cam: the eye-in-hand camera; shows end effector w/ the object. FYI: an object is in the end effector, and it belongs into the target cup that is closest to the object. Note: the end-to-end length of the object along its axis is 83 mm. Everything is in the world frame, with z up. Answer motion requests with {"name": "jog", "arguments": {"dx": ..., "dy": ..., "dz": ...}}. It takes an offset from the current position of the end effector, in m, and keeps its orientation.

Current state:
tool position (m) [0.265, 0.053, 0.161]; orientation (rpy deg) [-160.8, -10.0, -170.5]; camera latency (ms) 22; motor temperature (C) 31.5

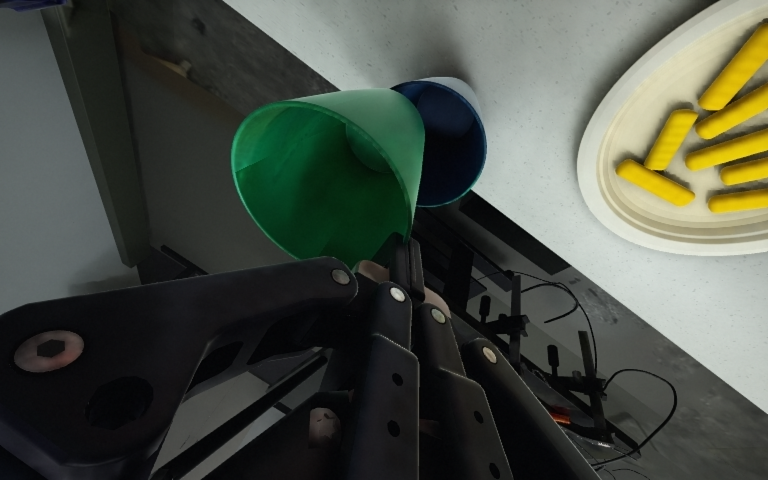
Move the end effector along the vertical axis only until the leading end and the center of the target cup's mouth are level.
{"name": "jog", "arguments": {"dx": 0.000, "dy": 0.000, "dz": -0.002}}
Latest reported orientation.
[-160.8, -10.0, -170.5]
